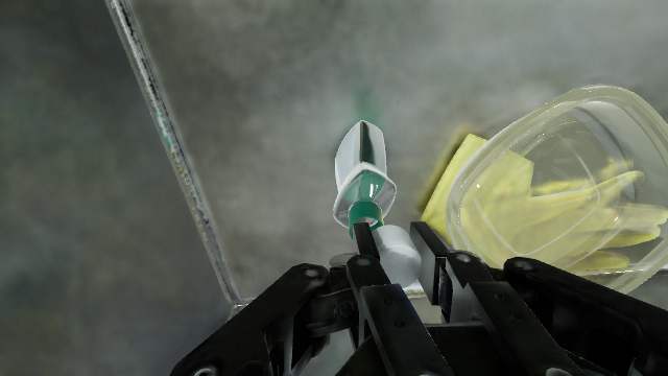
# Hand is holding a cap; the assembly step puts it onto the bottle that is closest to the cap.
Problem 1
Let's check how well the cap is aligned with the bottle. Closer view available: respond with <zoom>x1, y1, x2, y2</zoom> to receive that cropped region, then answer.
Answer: <zoom>310, 140, 460, 290</zoom>
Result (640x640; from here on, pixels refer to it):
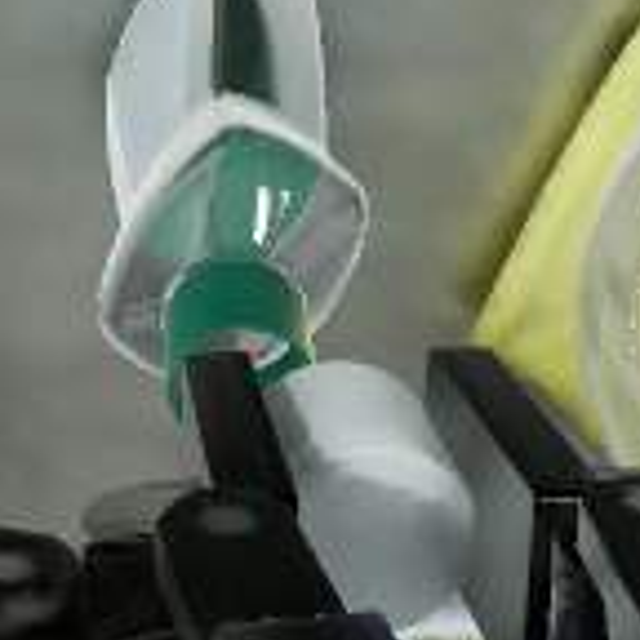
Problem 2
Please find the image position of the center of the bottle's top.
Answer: (242, 388)
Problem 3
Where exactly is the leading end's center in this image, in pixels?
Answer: (330, 453)
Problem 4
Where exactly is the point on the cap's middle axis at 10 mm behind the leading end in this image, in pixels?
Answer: (350, 501)
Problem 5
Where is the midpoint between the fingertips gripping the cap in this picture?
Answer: (328, 448)
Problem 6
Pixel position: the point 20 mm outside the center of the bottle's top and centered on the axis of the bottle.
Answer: (251, 485)
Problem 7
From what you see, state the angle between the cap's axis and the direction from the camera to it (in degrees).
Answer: 32
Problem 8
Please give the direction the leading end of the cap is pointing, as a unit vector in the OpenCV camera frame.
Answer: [-0.07, -0.35, 0.94]
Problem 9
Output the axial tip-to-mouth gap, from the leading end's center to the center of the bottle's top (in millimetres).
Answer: 30.1
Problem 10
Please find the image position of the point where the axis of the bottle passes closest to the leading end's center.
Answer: (257, 542)
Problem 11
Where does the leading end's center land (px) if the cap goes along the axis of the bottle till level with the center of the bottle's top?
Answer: (304, 305)
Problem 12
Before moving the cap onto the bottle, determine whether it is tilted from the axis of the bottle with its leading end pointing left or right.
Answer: Left
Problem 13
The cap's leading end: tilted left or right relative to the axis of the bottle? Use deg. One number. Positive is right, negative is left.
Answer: -7
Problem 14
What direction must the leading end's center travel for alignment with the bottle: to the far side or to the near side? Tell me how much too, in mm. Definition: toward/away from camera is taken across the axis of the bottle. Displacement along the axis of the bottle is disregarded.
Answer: 11.8 mm to the far side
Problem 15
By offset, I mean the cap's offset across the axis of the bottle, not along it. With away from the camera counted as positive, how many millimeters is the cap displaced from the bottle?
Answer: -11.8 mm
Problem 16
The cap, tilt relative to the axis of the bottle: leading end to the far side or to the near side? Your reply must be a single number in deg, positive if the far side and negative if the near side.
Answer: 8
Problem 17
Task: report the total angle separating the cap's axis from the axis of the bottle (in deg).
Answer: 10
